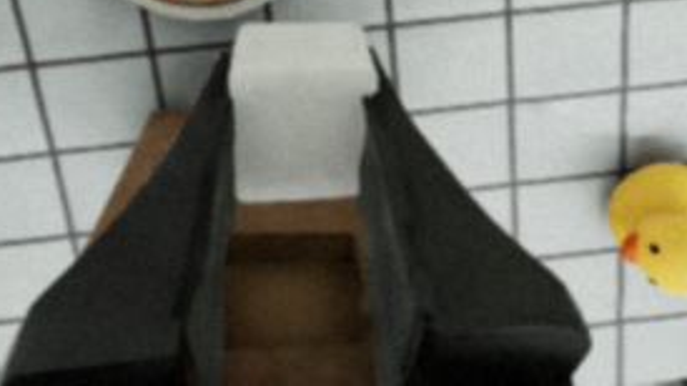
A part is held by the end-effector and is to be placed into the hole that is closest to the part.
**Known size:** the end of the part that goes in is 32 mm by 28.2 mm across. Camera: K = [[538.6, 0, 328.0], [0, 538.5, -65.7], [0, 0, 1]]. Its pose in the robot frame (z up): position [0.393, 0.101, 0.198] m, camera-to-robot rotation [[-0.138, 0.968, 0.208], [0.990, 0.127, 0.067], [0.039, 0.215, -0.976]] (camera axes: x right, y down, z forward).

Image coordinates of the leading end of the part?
x=302, y=162
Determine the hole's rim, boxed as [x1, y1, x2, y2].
[201, 230, 371, 350]
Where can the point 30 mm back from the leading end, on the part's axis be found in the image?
x=301, y=54
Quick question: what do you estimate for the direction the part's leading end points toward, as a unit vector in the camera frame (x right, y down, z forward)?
[-0.01, 0.96, 0.28]
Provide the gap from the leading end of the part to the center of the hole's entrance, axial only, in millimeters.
31 mm
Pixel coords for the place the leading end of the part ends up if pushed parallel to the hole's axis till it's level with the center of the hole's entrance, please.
x=302, y=265
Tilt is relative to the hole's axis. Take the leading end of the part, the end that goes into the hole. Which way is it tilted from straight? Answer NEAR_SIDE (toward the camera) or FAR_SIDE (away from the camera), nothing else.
FAR_SIDE
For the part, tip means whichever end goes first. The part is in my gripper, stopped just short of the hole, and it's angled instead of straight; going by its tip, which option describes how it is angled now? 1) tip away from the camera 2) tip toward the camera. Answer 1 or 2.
1
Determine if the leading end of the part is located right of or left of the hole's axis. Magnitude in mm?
right, 3 mm
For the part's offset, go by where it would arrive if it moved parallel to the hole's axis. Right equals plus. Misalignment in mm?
3 mm
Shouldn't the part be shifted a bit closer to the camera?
Yes
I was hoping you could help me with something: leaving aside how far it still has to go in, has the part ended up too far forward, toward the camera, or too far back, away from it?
back
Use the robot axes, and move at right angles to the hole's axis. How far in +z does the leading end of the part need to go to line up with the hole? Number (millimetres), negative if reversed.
+5
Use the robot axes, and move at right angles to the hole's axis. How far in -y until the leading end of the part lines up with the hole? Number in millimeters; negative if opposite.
+3
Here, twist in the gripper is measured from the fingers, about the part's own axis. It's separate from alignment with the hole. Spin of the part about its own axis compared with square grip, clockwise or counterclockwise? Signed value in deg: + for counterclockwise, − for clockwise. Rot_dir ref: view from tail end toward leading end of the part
+1
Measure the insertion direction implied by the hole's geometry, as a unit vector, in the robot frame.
[0.99, 0.12, 0.00]
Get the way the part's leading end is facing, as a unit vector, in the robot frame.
[0.99, 0.13, -0.06]
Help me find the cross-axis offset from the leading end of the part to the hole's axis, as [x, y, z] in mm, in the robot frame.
[0.4, -3.3, 5.3]
